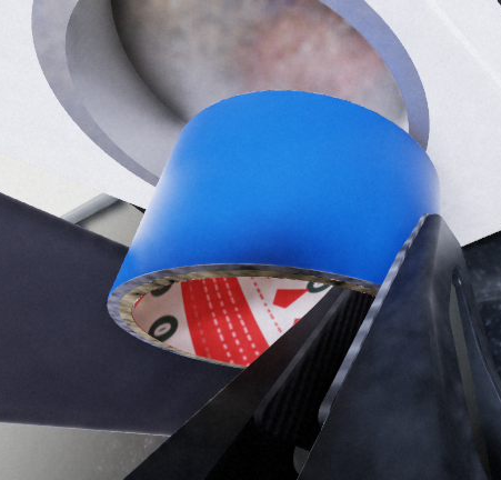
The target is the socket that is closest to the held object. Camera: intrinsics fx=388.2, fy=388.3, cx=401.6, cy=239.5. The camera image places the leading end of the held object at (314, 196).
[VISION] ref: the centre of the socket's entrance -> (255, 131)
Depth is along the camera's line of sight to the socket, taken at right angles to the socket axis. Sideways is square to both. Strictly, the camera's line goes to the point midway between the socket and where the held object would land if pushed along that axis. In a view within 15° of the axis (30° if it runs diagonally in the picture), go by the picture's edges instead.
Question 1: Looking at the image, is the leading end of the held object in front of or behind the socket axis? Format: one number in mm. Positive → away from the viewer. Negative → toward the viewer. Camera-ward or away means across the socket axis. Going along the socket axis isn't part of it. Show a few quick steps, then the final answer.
Leading end at (314, 196), socket at (255, 131)
Gap along the axis ≈ 2.2 mm
Pushed straight in, it lands at (315, 191)
Its miss has a component of 43.2 px away from the viewer
Scale that way ≈ 2.11 px/mm
Offset = 43.2 / 2.11 = 20.5 mm
=> 20.5
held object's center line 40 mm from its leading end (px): (296, 310)
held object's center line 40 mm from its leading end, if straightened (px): (296, 311)
